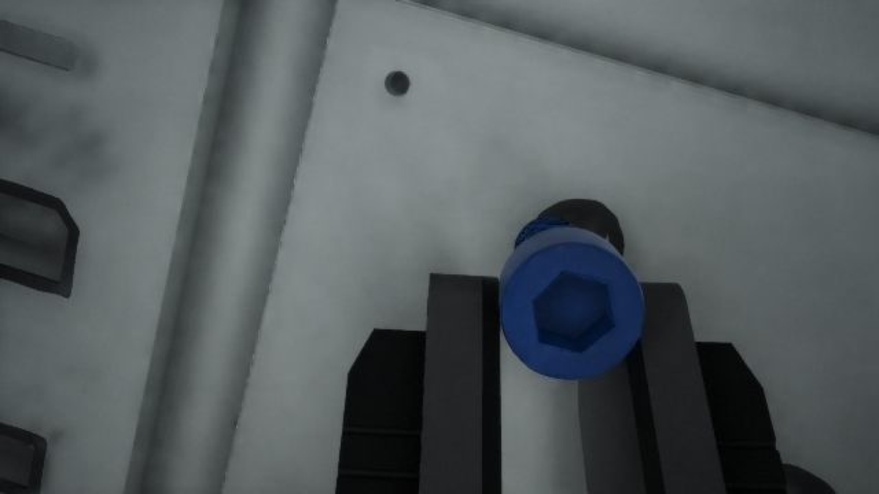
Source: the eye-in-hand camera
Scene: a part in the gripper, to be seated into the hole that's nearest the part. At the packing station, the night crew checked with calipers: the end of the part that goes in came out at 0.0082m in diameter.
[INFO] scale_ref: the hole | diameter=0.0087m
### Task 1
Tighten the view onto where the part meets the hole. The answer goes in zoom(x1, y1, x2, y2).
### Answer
zoom(420, 140, 650, 370)
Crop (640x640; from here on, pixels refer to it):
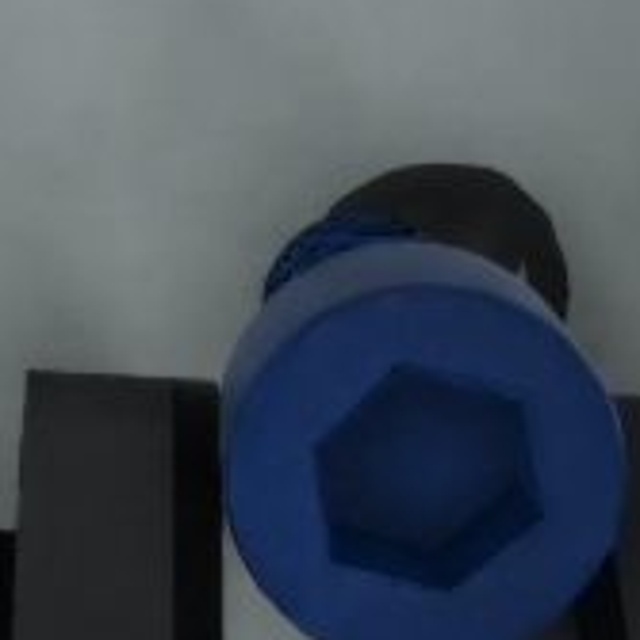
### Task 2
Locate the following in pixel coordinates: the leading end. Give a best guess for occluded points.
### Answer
[357, 304]
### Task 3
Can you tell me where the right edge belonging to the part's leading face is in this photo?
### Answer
[455, 306]
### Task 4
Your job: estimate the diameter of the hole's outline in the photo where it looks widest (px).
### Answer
187 px
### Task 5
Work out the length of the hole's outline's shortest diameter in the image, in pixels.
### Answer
175 px
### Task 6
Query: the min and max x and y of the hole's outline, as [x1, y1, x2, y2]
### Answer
[343, 204, 528, 379]
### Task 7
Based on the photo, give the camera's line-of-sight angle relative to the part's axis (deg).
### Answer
12°
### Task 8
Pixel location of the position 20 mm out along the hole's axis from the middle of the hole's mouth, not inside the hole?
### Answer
[432, 404]
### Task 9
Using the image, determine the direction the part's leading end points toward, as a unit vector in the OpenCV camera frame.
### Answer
[0.05, -0.19, 0.98]
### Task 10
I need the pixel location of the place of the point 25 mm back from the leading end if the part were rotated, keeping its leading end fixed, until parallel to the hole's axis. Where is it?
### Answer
[332, 480]
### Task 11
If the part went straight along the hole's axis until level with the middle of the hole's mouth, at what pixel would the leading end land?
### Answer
[368, 230]
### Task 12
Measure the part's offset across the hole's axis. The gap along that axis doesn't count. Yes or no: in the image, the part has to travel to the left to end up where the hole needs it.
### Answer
No
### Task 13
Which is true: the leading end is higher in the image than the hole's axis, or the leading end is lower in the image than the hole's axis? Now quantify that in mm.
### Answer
Higher, 3.0 mm
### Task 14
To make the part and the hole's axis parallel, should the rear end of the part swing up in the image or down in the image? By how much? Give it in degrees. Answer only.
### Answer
Down, 3°
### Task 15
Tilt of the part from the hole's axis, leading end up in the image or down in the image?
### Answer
Down
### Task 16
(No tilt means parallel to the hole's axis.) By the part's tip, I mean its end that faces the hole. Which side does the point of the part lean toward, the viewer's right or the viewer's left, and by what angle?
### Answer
The viewer's left, 5°
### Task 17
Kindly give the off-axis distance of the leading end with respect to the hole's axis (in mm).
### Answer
4.4 mm
